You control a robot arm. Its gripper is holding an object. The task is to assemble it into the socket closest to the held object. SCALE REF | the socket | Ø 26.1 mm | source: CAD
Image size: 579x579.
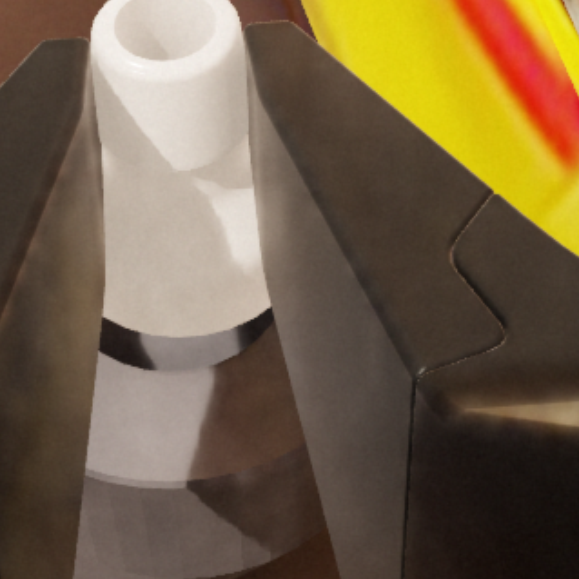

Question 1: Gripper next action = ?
Move the object 1 mm left and 9 mm away from the camera. Then slide it straight in.
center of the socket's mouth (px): [173, 268]
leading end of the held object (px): [183, 233]
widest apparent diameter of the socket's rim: 232 px
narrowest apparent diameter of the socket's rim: 193 px
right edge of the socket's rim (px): [288, 257]
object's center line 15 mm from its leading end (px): [174, 131]
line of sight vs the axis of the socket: 34°
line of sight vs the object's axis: 37°
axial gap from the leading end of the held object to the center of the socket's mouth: 20 mm
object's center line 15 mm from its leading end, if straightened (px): [174, 135]
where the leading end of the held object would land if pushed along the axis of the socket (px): [192, 337]
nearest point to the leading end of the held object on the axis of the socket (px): [162, 161]
